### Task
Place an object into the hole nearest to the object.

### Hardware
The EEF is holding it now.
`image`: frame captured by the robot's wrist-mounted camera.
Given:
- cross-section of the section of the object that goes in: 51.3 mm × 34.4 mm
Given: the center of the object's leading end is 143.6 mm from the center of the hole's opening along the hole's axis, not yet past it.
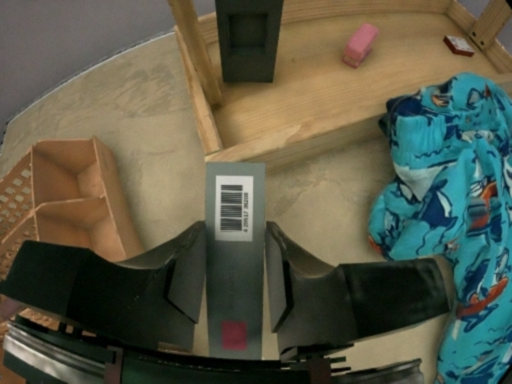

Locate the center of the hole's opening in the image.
[247, 35]

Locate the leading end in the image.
[237, 168]

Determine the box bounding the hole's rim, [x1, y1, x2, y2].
[226, 13, 268, 55]

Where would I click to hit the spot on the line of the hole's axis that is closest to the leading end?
[245, 168]

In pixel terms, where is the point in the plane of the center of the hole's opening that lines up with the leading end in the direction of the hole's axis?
[242, 36]

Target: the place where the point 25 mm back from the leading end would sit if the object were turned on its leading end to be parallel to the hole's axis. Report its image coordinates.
[236, 205]

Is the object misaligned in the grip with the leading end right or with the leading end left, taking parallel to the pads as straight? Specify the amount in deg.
1 degree right

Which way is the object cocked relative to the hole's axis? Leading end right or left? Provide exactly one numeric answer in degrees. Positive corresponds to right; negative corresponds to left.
1

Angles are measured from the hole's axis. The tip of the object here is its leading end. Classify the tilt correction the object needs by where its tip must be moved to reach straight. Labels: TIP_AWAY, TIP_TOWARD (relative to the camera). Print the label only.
TIP_AWAY

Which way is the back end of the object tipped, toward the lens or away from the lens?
Away from the lens

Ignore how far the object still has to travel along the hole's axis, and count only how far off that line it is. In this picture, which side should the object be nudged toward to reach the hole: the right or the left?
It should be nudged toward the right.

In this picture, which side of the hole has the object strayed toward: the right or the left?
It has strayed toward the left.
